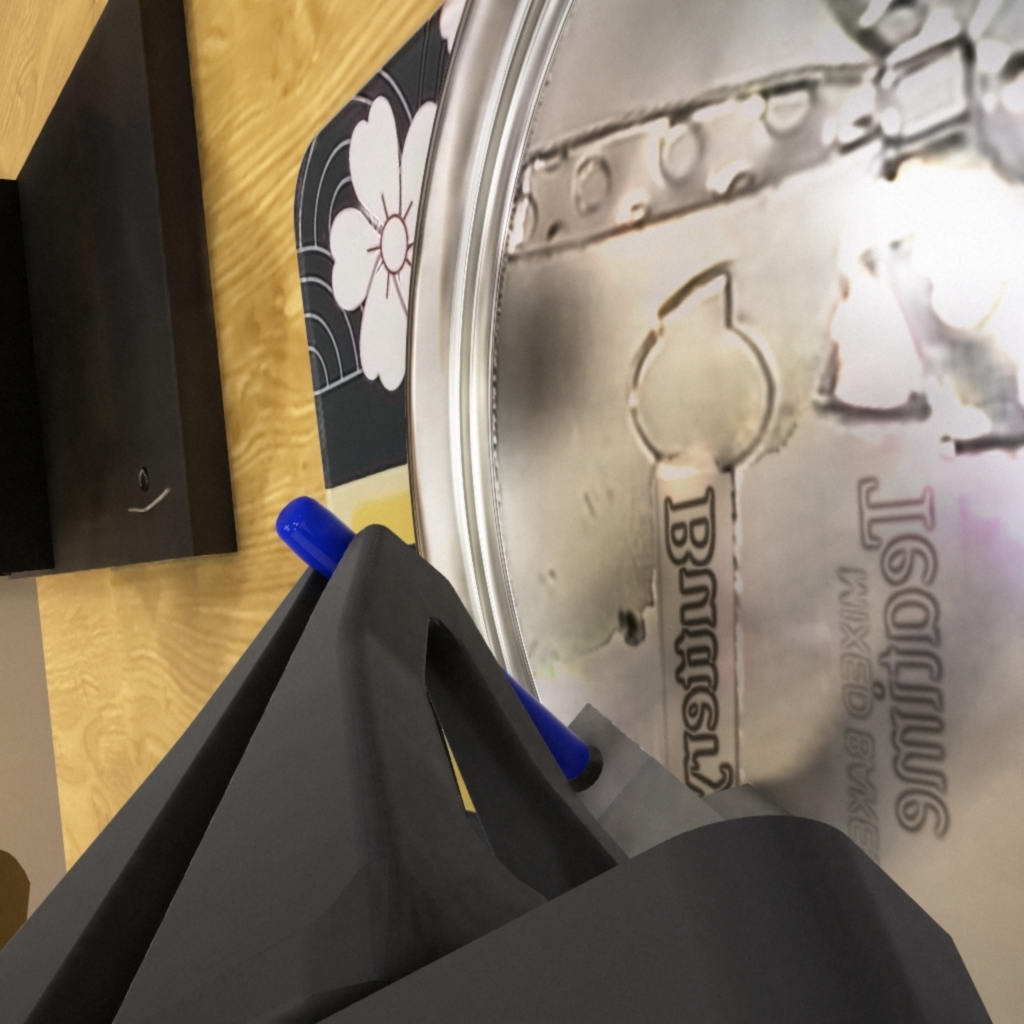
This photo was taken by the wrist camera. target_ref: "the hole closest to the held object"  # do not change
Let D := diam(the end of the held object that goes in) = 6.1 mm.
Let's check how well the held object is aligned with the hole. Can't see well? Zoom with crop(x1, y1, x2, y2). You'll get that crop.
crop(510, 700, 620, 810)
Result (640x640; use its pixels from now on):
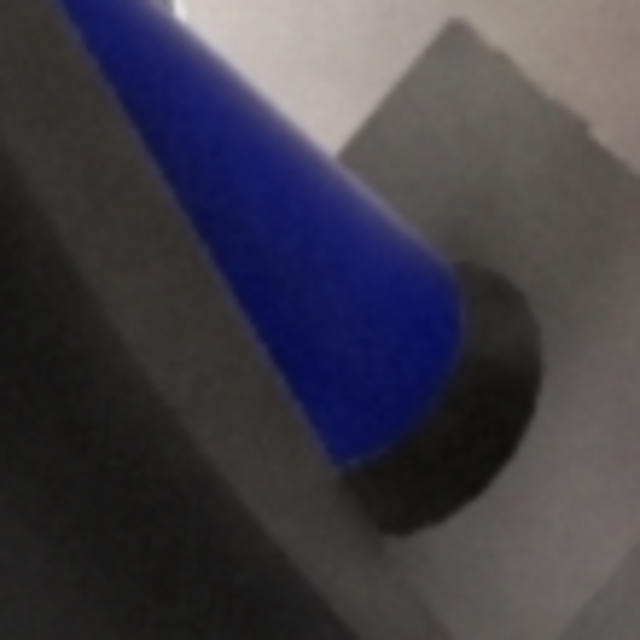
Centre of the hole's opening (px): x=417, y=397
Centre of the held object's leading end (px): x=364, y=360
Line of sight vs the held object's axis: 48.4°

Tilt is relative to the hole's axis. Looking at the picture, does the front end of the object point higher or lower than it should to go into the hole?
lower

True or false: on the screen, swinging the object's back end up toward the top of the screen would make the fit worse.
True
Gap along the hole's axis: 2 mm
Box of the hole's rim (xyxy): [294, 262, 542, 536]
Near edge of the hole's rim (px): x=505, y=468

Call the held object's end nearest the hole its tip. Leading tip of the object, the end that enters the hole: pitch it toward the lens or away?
Away

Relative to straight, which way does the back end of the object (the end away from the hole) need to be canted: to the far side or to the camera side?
Camera side
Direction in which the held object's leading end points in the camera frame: [0.60, 0.62, 0.51]
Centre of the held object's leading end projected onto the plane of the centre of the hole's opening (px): x=407, y=394
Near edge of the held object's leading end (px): x=434, y=416
